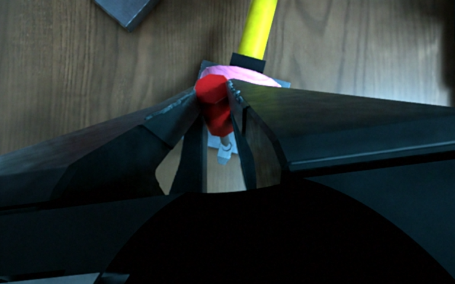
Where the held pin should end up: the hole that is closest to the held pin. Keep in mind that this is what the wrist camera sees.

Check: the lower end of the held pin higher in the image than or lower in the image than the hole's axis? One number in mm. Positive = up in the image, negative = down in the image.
-0.5

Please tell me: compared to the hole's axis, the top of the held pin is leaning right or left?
left

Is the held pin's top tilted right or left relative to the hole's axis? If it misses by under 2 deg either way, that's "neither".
left

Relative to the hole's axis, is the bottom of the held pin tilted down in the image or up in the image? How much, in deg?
down, 22 deg

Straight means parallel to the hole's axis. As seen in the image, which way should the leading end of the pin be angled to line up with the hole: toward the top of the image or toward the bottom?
top

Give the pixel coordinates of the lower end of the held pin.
(226, 145)

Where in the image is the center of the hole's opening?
(226, 145)

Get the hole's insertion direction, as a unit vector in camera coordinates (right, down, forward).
[0.00, 0.04, 1.00]

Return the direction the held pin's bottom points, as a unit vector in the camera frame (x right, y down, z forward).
[0.09, 0.41, 0.91]

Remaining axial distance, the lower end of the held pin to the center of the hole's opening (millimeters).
Unclear from nearly end-on: probably 22 to 40 mm. A look from the side would settle it.

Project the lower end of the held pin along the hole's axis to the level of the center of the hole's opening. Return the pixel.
(226, 146)

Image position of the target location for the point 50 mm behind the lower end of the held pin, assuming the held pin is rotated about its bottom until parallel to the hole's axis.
(225, 142)
